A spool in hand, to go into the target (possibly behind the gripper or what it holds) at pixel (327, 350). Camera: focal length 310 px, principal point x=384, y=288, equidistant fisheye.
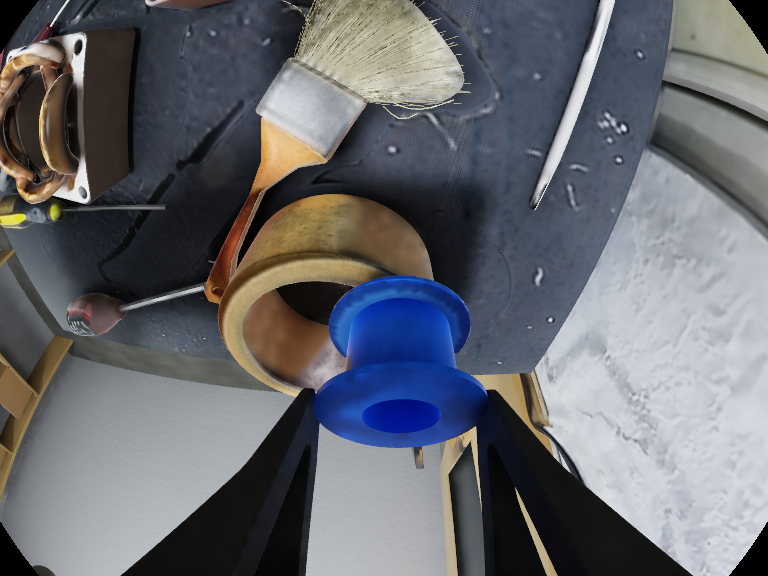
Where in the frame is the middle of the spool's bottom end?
x=399, y=330
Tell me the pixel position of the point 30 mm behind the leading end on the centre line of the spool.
x=401, y=405
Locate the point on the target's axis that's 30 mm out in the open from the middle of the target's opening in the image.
x=318, y=409
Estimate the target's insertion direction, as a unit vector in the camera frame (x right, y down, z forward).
[0.00, -0.65, 0.76]
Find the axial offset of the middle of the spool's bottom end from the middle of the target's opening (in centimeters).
1.20 cm
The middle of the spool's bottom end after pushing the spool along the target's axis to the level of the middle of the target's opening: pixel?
x=398, y=307
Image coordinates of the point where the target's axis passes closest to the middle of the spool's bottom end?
x=323, y=372
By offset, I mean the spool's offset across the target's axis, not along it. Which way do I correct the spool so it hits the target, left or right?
left
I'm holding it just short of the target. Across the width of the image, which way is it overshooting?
To the right.
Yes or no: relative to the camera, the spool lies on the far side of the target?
No
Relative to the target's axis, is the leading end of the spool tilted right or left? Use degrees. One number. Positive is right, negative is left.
+1
